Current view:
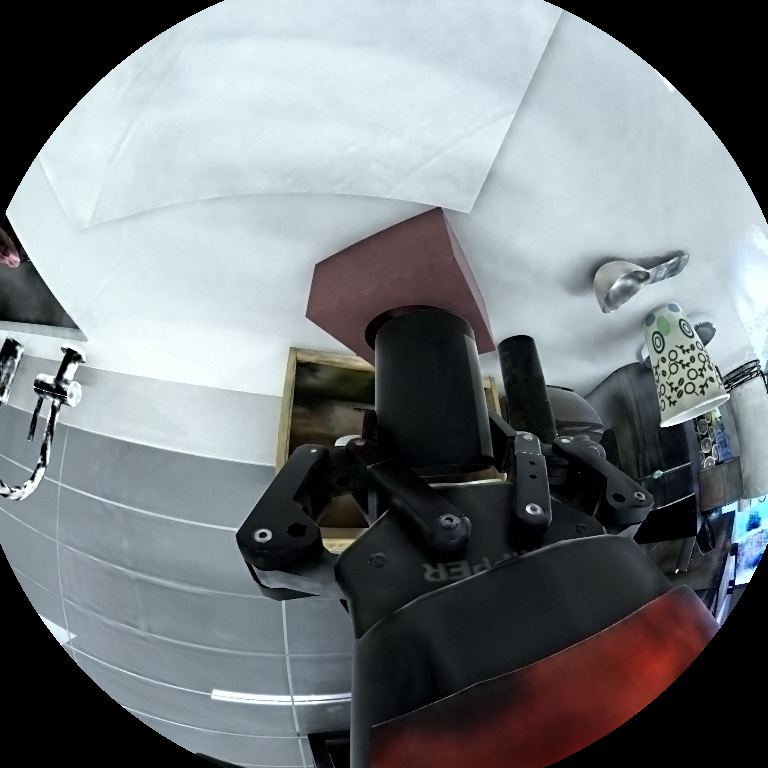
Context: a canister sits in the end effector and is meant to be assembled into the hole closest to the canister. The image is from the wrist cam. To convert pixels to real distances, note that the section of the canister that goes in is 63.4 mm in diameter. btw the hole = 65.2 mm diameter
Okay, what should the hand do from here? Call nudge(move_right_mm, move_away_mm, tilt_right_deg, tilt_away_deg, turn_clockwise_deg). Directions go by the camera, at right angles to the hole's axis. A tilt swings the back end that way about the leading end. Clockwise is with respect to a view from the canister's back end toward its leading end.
nudge(-6.5, 3.7, 0, -1, 0)
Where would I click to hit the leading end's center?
(424, 337)
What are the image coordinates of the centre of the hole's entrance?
(414, 336)
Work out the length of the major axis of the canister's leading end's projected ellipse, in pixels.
97 px
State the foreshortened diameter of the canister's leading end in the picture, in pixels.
52 px
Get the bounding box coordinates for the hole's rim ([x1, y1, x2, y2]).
[364, 305, 463, 359]
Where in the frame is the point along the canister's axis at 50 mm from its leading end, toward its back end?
(431, 413)
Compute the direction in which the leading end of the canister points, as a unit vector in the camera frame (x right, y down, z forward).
[-0.02, -0.92, 0.39]
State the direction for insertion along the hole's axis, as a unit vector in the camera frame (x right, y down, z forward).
[-0.01, -0.92, 0.40]
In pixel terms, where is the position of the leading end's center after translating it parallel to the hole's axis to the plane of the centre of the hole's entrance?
(424, 332)
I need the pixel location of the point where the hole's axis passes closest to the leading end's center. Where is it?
(414, 341)
